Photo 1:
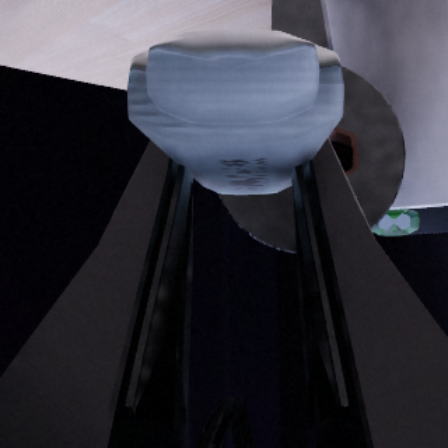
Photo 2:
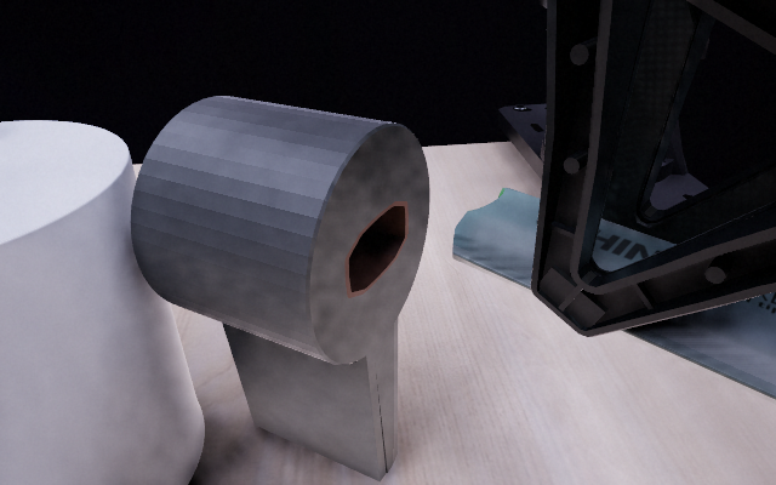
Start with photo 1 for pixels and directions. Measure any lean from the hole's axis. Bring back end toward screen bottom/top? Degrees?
Toward screen bottom, 2°
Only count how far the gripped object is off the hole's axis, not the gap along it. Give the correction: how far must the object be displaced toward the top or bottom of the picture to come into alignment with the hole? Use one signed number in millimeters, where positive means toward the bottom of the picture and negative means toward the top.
-5.5 mm
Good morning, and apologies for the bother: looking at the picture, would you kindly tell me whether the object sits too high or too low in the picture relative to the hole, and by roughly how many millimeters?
Too low, by 5.5 mm
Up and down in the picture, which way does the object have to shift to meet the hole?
Up
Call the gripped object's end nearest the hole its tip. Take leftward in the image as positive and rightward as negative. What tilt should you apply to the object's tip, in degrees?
-12°
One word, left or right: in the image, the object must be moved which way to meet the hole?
right
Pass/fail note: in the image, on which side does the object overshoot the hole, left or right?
Left
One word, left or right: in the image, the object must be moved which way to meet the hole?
right
